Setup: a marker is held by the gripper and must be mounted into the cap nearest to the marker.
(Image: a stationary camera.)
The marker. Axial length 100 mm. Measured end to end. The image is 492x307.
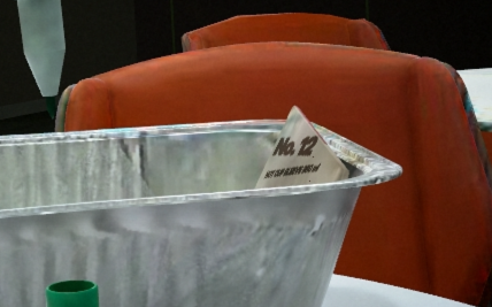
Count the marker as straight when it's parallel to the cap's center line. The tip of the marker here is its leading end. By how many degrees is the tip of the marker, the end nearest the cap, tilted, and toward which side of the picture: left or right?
3° to the right

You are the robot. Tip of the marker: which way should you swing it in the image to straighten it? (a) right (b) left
b

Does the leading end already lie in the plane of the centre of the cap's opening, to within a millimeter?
No
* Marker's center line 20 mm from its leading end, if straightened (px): [46, 20]
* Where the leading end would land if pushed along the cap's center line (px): [63, 283]
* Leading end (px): [53, 120]
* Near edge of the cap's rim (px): [71, 292]

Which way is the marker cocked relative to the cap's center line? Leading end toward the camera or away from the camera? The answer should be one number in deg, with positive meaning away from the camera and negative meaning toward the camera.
2

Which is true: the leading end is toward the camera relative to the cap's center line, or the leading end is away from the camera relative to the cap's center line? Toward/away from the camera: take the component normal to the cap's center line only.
Away

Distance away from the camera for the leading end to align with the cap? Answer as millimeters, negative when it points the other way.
-2.8
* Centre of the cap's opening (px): [71, 286]

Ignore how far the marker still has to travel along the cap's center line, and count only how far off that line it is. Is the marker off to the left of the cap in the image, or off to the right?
It's off to the left.

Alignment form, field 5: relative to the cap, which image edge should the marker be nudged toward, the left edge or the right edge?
Right edge
